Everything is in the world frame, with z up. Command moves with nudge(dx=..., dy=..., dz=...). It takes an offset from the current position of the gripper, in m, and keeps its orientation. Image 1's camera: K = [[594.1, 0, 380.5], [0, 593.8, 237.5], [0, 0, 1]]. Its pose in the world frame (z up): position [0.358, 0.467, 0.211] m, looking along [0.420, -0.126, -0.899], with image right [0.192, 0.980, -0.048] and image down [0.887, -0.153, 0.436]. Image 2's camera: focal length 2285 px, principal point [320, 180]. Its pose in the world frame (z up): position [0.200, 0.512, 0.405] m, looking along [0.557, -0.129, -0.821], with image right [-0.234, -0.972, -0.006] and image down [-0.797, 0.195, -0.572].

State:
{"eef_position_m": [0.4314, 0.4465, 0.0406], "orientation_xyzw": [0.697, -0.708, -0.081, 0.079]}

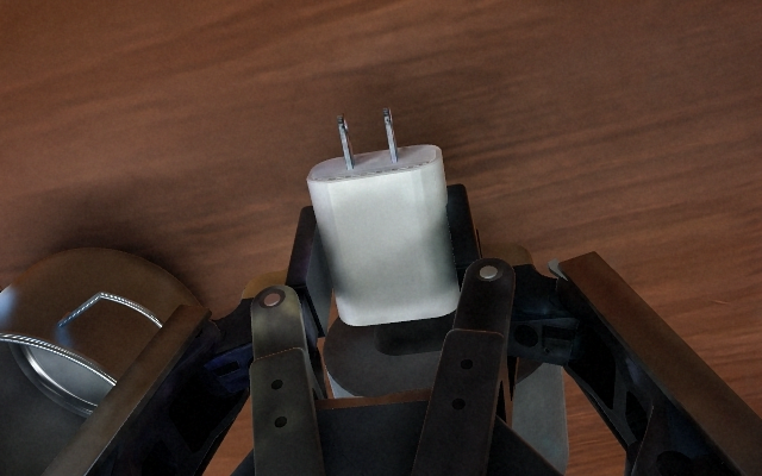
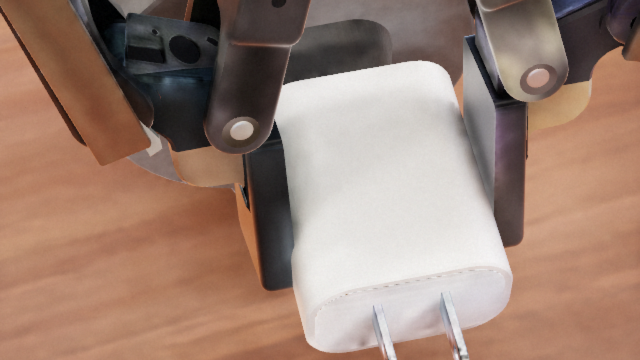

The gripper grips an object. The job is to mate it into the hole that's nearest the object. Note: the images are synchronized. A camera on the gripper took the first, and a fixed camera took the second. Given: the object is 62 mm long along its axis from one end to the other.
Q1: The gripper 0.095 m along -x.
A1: nudge(dx=-0.0950, dy=0.0000, dz=0.0000)
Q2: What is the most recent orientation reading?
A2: [0.697, -0.708, -0.081, 0.079]
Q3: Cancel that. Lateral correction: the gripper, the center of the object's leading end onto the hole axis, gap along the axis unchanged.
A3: nudge(dx=0.0000, dy=0.0099, dz=-0.0017)
